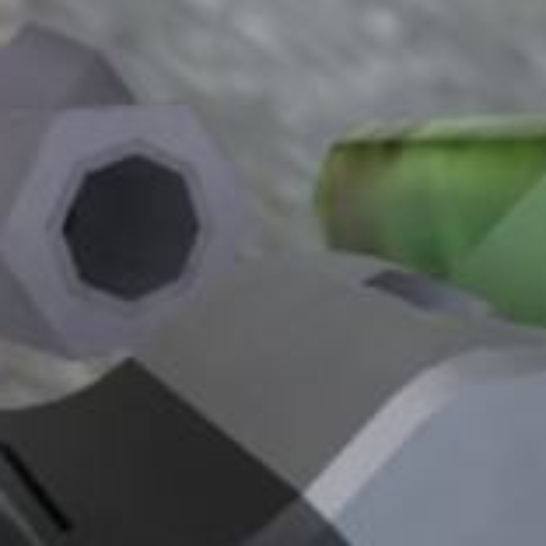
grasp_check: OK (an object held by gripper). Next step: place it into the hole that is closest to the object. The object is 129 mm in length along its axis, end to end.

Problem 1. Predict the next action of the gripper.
Tilt the object's rear end 4° nearer to the camera, pivoting on its leading end. Move the object 4 mm toward the bottom of the picture and 4 mm nearer to the camera. Then push it straight in.
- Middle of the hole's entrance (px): (133, 227)
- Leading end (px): (364, 200)
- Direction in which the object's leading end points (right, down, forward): [-0.69, 0.05, 0.72]
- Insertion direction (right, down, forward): [-0.64, 0.05, 0.77]
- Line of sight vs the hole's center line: 25°
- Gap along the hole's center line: 35 mm
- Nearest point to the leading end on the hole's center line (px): (323, 248)
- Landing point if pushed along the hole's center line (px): (169, 190)
